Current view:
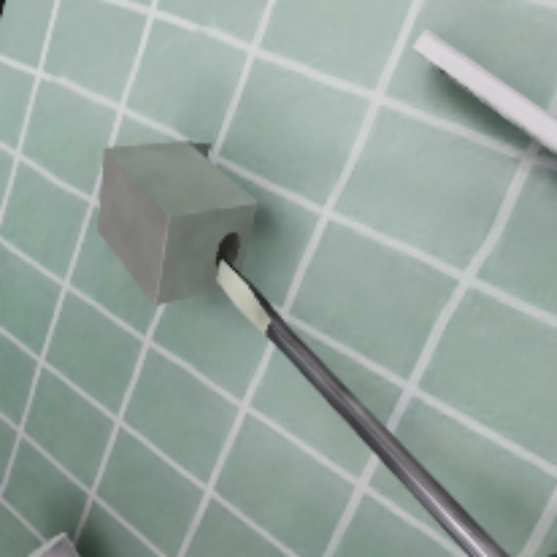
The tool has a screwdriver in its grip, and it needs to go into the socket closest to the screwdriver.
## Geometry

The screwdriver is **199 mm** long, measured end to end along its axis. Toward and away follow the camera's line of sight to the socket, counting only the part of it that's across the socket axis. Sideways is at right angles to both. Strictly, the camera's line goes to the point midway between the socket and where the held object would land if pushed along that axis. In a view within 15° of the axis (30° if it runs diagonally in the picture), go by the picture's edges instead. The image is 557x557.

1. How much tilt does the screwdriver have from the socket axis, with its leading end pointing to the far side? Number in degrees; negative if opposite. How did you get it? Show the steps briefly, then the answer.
Leading end at (220, 269)
50 mm back along its center line: (335, 391)
If it were straight, that would be at (333, 389)
The difference has a component of 2.4 px to the far side
At about 1.95 px/mm, that's 2.4 / 1.95 = 1.2 mm
Its back end leans asin(1.2 / 50) = 1° that way, so its leading end points to the near side
Final answer: -1
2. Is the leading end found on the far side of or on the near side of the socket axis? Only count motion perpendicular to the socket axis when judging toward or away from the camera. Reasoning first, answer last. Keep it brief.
Leading end at (220, 269), socket at (228, 251)
Gap along the axis ≈ 10.3 mm
Pushed straight in, it lands at (202, 250)
Its miss has a component of 18.9 px to the near side
Scale that way ≈ 2.21 px/mm
Offset = 18.9 / 2.21 = 8.6 mm
Final answer: Near side
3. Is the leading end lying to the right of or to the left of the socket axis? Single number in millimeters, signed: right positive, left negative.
-5.5
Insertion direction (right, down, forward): [-0.52, -0.52, 0.68]
